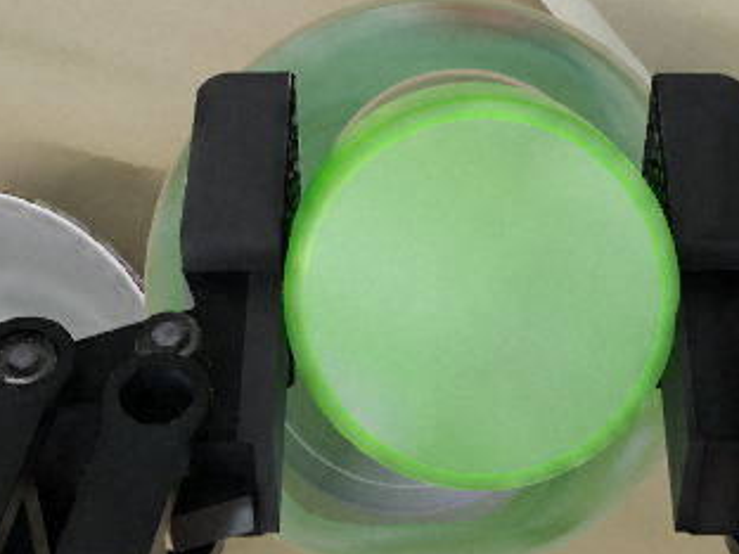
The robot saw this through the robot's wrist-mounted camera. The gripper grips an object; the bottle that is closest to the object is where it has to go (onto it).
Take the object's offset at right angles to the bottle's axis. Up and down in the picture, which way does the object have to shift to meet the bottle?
Up
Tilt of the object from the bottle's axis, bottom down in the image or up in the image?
Up
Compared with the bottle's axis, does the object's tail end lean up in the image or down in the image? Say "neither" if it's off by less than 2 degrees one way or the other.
Down
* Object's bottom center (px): (472, 265)
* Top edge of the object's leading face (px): (473, 81)
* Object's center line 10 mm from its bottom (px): (475, 280)
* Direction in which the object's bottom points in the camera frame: [-0.01, 0.01, 1.00]
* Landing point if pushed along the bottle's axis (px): (469, 273)
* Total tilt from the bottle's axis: 14 degrees
